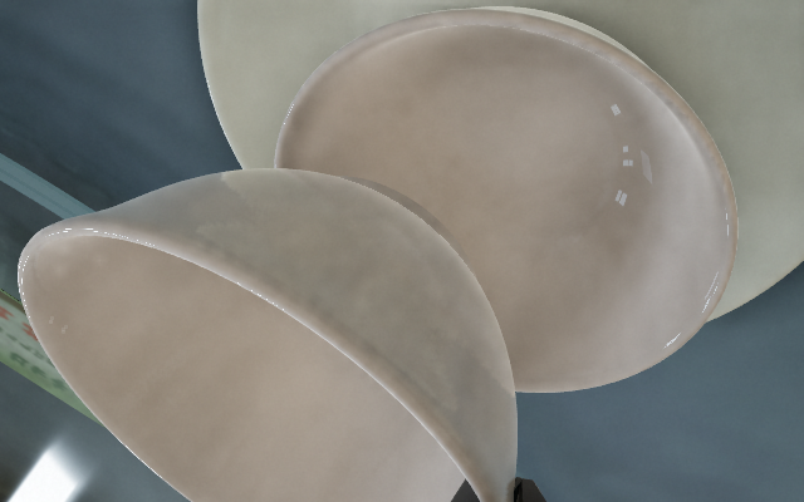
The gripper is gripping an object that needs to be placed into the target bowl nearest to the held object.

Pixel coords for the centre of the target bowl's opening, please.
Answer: (488, 233)

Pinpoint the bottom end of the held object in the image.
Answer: (381, 261)

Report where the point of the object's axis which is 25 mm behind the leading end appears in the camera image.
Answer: (326, 337)

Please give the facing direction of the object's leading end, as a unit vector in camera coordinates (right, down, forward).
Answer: [0.47, -0.65, 0.60]

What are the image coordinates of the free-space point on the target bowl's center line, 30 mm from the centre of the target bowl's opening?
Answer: (457, 318)

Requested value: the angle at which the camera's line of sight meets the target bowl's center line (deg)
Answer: 40

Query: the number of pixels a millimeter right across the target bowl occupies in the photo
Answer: 4.2

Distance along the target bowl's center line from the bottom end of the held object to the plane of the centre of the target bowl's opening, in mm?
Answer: 14.4 mm

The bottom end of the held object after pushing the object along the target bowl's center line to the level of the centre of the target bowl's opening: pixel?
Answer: (400, 224)

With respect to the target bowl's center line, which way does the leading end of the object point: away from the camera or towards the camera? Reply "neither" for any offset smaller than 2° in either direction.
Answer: Towards

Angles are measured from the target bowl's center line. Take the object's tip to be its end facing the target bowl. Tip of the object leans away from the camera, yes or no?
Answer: No

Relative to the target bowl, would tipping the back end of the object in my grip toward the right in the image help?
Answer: Yes

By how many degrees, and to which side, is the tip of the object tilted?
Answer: 9° to the right

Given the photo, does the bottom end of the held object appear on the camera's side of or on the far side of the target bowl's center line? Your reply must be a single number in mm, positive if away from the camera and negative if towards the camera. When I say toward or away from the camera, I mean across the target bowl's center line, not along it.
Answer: 8.7

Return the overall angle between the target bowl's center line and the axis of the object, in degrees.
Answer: 12
